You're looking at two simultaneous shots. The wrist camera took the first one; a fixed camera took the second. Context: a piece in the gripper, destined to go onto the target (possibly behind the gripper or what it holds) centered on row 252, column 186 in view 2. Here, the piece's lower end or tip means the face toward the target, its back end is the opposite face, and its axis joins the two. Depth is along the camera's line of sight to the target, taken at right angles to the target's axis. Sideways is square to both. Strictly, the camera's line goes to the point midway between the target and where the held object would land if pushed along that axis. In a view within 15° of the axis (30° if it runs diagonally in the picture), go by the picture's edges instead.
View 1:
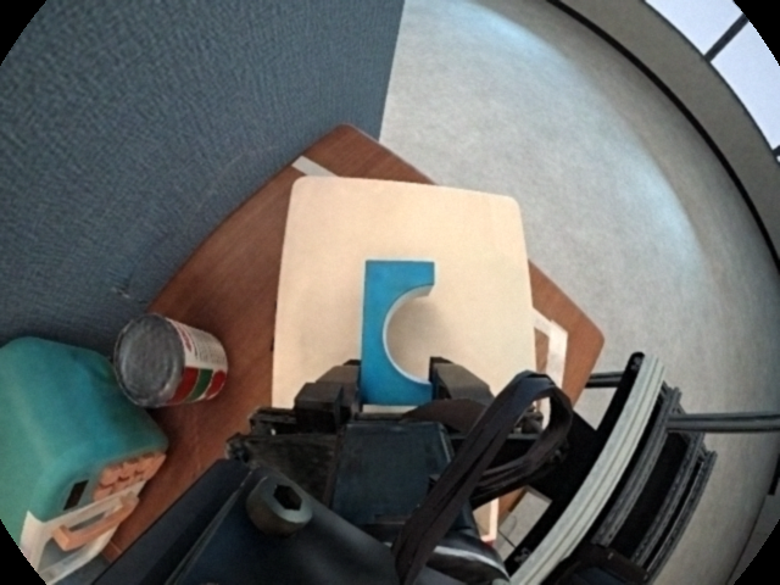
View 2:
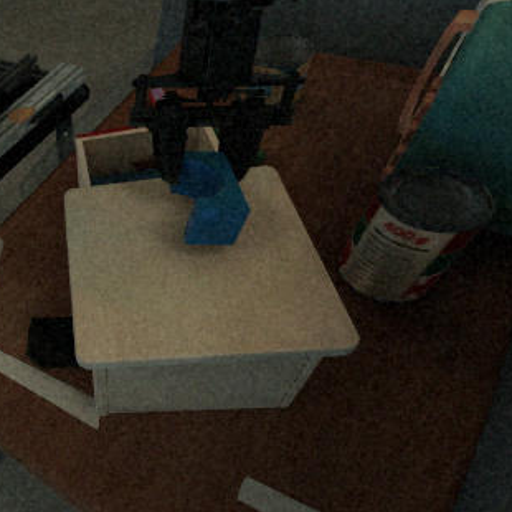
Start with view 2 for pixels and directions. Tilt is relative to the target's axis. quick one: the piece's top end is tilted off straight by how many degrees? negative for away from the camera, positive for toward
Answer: -7°
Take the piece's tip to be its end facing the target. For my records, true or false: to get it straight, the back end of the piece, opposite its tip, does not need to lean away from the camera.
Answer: True
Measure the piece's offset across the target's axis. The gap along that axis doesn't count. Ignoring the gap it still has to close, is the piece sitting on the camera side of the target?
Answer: No
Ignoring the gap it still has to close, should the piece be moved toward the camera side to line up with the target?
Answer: Yes
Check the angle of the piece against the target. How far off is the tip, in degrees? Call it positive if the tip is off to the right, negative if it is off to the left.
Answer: -8°
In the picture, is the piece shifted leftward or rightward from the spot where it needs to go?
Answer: It's shifted rightward.
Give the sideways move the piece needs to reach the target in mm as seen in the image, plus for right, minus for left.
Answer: -3.3 mm
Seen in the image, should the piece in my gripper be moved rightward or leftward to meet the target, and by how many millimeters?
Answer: Leftward, 3.3 mm
